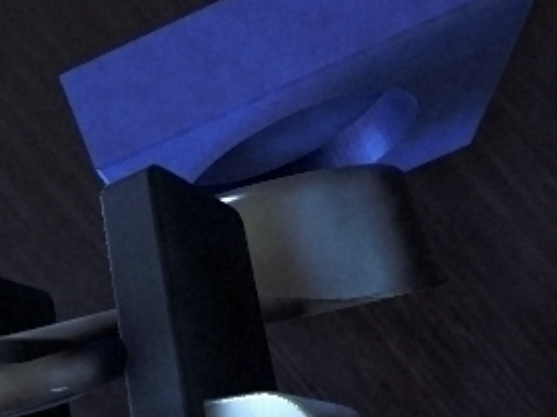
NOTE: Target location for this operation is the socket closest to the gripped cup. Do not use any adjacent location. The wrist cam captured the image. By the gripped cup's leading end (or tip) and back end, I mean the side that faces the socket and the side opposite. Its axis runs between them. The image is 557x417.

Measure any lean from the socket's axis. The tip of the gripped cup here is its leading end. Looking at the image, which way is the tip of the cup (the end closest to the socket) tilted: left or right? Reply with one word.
right
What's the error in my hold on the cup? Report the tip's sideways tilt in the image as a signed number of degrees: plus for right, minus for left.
12°
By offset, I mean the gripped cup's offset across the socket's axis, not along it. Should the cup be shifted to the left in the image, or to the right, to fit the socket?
It should be shifted to the right.
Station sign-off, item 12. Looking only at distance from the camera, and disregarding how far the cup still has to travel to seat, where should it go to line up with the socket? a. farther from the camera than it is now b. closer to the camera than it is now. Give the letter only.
a
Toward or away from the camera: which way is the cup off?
Toward the camera
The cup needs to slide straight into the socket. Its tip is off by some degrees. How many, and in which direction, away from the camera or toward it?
10 degrees, toward the camera.
